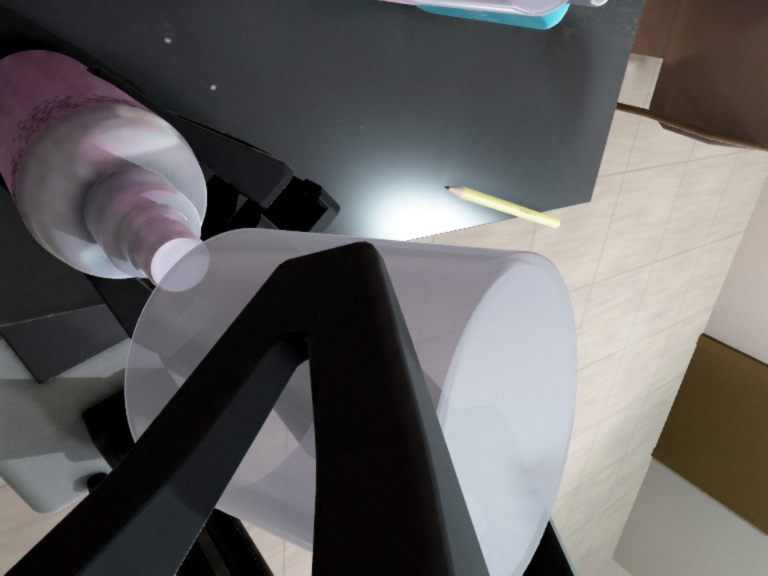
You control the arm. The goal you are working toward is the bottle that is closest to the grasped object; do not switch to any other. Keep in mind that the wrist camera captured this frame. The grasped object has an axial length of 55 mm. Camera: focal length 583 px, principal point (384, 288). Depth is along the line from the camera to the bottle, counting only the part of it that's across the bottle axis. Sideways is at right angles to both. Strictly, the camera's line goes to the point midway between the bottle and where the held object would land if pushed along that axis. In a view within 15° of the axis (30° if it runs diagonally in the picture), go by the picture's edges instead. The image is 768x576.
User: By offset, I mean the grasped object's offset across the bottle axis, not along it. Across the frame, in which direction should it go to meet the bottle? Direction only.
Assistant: right

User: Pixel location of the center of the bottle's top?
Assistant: (180, 265)

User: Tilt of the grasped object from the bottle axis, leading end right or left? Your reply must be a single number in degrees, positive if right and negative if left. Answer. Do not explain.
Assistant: -22.6

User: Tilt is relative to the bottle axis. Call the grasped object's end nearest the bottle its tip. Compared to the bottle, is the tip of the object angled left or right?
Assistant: Left.

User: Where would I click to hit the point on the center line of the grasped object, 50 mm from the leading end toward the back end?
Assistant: (487, 423)

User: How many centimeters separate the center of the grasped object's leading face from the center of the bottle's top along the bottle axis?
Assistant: 3.83 cm

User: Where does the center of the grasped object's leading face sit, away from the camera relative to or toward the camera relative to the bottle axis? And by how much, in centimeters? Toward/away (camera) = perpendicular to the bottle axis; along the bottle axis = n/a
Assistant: Away, 0.26 cm

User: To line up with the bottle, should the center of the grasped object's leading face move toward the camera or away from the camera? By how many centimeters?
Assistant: Toward, 0.26 cm

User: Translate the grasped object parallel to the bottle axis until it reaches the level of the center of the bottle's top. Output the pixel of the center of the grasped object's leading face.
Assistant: (178, 279)

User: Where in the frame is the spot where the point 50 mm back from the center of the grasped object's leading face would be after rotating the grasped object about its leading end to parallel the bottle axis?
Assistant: (414, 553)

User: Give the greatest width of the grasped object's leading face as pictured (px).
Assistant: 275 px

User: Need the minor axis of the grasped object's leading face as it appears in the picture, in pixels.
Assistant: 204 px

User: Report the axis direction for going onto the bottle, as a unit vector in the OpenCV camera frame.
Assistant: [-0.60, -0.42, 0.69]

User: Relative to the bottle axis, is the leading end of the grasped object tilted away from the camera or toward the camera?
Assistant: Away
